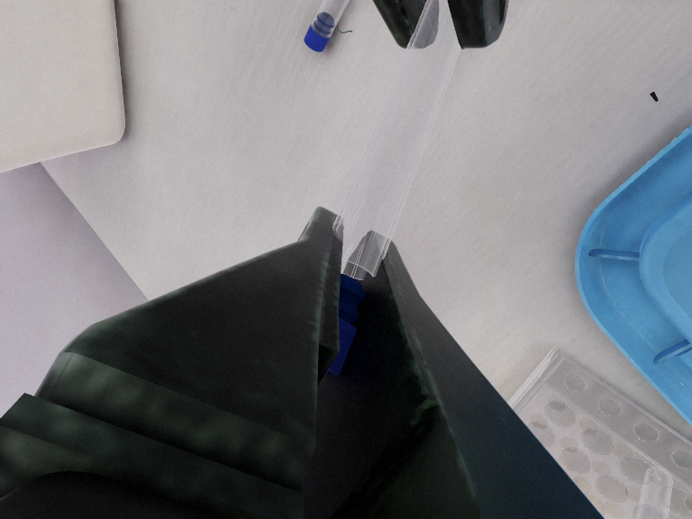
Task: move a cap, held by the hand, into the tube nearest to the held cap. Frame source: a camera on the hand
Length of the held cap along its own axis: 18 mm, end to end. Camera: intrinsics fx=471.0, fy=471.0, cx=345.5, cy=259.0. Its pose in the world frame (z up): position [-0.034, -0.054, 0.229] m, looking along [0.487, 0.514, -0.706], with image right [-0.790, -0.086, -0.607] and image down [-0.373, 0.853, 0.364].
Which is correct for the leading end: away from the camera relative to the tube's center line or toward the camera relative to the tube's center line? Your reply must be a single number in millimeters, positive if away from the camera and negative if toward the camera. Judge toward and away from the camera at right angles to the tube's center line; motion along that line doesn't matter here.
+2

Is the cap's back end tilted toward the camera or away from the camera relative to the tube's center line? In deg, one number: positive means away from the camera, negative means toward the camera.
-5.5

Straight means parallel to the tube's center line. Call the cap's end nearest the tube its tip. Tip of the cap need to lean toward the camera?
Yes

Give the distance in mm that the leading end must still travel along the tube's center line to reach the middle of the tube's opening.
2 mm

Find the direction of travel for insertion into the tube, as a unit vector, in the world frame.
[0.18, -0.66, -0.73]

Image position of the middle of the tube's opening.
(347, 268)

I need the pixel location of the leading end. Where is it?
(344, 281)

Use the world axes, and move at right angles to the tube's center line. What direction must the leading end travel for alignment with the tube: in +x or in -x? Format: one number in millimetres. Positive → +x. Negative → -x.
-1

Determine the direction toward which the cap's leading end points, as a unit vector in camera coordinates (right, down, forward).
[0.34, -0.87, 0.35]

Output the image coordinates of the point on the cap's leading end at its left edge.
(321, 271)

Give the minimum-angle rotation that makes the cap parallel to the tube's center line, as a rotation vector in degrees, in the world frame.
[-5, 1, -2]

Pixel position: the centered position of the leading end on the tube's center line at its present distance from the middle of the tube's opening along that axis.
(344, 278)

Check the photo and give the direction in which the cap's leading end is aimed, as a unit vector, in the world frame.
[0.23, -0.59, -0.78]
